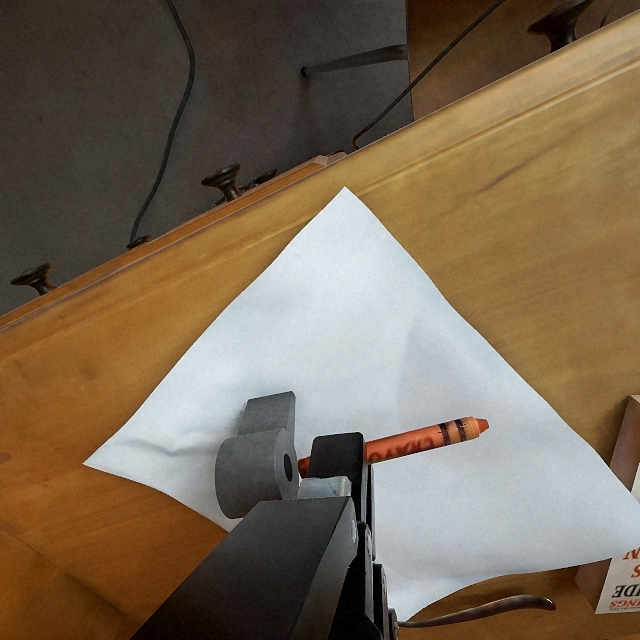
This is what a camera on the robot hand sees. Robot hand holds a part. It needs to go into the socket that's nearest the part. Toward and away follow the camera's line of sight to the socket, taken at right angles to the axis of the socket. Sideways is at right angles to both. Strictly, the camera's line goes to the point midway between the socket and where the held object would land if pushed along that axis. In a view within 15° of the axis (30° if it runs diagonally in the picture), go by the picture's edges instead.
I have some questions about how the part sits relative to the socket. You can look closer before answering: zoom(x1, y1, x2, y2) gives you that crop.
zoom(250, 410, 350, 510)
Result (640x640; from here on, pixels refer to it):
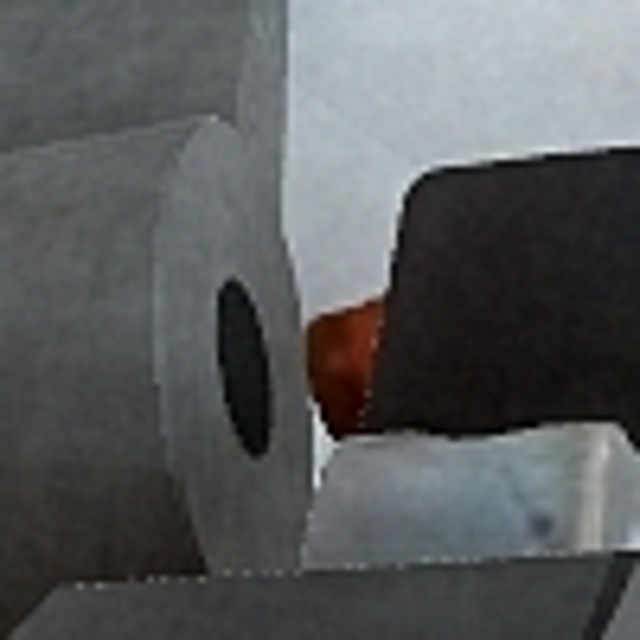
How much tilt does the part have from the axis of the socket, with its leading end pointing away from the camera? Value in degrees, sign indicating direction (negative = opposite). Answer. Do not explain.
-1
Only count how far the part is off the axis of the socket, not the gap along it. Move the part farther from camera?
Yes
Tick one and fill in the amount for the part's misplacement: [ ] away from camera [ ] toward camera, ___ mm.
Toward camera, 3.7 mm
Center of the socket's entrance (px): (244, 367)
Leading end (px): (323, 383)
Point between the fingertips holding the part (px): (604, 277)
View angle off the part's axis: 76°
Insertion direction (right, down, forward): [-0.97, 0.21, 0.14]
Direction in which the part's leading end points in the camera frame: [-0.96, 0.27, 0.09]
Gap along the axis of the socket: 6.4 mm
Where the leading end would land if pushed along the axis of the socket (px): (232, 398)
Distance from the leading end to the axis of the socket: 4.1 mm
